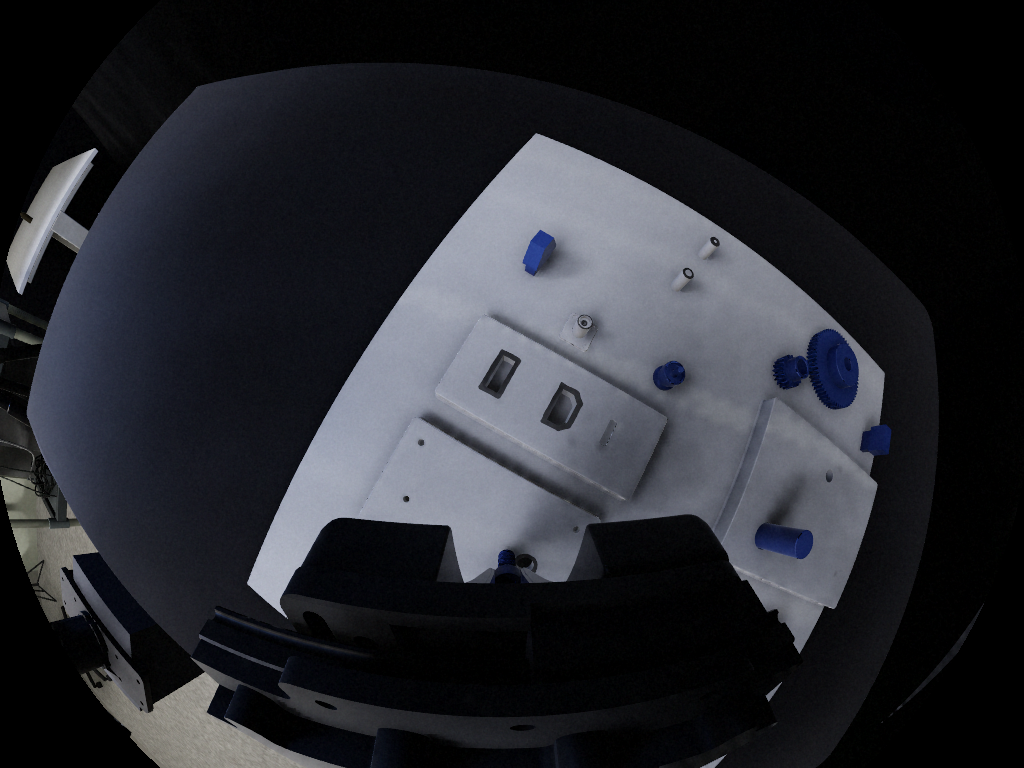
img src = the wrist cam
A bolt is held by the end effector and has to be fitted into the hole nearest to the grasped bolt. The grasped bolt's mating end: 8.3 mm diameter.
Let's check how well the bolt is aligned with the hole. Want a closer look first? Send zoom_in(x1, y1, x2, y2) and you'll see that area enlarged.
zoom_in(440, 490, 550, 600)
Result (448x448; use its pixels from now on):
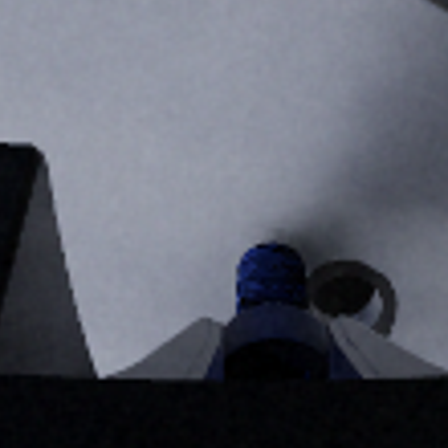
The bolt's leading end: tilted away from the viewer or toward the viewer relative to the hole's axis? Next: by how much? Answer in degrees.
toward, 12°
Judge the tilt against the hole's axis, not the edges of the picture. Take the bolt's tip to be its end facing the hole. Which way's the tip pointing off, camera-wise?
Toward the camera.
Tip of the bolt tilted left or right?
Right
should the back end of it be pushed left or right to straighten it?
right
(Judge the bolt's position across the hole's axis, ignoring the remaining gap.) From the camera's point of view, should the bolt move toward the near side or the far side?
Toward the far side.
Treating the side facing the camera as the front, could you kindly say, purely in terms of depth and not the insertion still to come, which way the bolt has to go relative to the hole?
Toward the back
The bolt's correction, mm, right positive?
8 mm
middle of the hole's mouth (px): [346, 307]
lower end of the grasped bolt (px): [271, 269]
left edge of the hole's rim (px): [310, 313]
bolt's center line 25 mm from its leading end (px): [274, 373]
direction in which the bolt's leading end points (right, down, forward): [-0.03, -0.01, 1.00]
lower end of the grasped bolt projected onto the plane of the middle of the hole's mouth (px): [270, 266]
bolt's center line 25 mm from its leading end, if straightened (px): [275, 330]
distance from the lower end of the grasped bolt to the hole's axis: 11 mm
